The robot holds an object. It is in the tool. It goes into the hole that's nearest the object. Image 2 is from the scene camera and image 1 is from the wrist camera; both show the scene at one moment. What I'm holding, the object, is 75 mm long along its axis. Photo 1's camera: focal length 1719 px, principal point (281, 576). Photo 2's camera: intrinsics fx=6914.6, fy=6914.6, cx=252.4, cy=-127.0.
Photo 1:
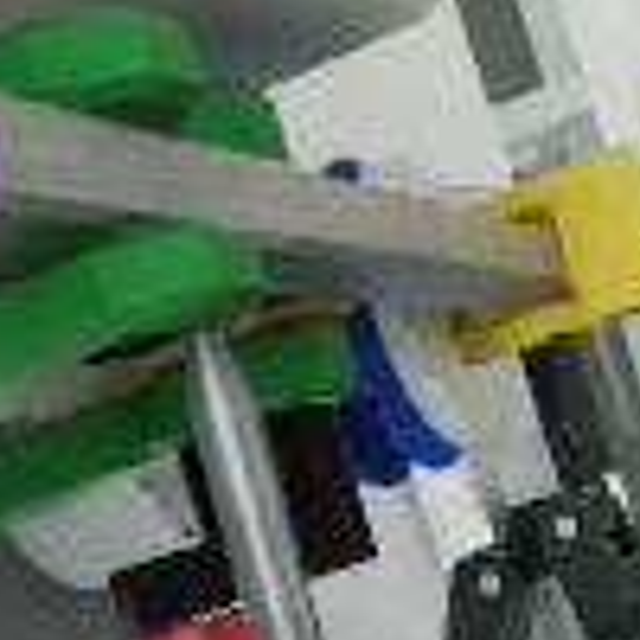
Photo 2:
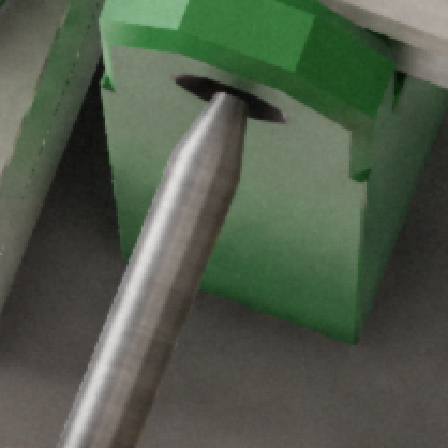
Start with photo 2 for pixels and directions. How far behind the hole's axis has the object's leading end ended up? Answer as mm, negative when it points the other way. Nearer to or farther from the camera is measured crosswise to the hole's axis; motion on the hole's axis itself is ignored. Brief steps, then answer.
Photo 2: leading end at (232, 98), hole at (230, 98)
Photo 1: leading end at (202, 337), hole at (133, 347)
Let g be the gap along the axis, d the offset away from photo 2's camera, and s the offset to the right in photo 2
s ≈ 0.1 mm
In photo 2 it looks 0.0 mm out along the axis: 0.98 g + 0.19 d = 0.0
In photo 1 it looks 5.9 mm across the axis (right is positive): -0.92 d + 0.38 s = 5.9
Solving: g = 1.2 mm, d = -6.4 mm
Answer: -6.4

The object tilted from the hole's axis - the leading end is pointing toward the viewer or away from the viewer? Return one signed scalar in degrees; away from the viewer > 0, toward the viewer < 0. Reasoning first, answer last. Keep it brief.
Leading end at (232, 98)
20 mm back along its center line: (143, 326)
If it were straight, that would be at (143, 326)
The difference has a component of 0.8 px away from the viewer
At about 1.89 px/mm, that's 0.8 / 1.89 = 0.4 mm
Its rear end leans asin(0.4 / 20) = 1° that way, so its leading end points toward the viewer
Answer: -1
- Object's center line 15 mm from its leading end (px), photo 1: (249, 502)
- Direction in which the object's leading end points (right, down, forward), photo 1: [-0.27, -0.96, -0.01]
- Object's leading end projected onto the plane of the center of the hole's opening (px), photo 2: (237, 85)
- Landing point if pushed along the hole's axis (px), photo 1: (198, 323)
